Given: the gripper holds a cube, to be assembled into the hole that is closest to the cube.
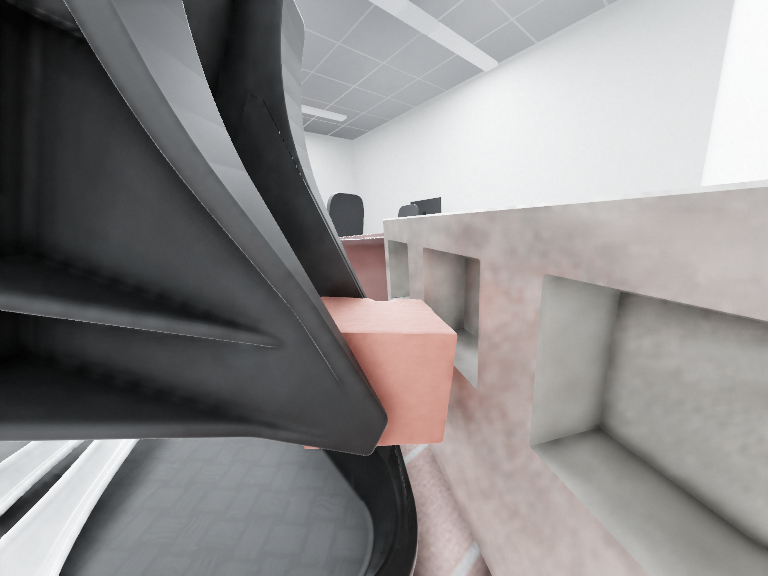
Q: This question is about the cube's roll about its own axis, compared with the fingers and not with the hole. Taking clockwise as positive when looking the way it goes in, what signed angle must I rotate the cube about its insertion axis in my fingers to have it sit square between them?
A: 5.1°

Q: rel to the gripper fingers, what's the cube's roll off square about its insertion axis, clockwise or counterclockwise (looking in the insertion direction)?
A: counterclockwise

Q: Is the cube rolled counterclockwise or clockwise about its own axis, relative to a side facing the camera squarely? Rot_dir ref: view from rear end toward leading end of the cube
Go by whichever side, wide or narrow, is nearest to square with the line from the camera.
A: clockwise

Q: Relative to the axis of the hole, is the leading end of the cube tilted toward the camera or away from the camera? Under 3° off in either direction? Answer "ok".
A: ok

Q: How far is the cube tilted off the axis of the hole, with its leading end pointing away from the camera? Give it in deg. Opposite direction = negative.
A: -1.3

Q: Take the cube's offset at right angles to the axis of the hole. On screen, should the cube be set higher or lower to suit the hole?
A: higher

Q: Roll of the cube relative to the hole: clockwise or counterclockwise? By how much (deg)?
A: counterclockwise, 1.1°

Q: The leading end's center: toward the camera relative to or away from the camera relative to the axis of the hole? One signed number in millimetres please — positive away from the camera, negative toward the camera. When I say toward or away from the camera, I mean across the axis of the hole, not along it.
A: +7.9

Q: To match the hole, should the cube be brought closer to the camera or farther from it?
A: Closer

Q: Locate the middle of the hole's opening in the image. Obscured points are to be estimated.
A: (445, 306)

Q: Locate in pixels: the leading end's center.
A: (432, 360)

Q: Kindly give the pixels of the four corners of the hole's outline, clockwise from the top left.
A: (422, 246), (480, 259), (477, 390), (425, 334)

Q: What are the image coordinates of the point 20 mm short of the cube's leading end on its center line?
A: (368, 360)

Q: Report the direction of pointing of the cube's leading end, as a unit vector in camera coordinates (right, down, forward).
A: [0.99, 0.04, 0.14]

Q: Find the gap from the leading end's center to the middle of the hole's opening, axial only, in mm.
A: 4.6 mm

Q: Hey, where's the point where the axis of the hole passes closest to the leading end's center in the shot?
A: (431, 308)

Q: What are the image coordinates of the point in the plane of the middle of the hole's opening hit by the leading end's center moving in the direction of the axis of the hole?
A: (445, 358)

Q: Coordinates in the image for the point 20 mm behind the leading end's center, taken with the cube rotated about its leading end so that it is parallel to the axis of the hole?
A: (369, 371)

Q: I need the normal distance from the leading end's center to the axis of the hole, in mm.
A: 17.2 mm
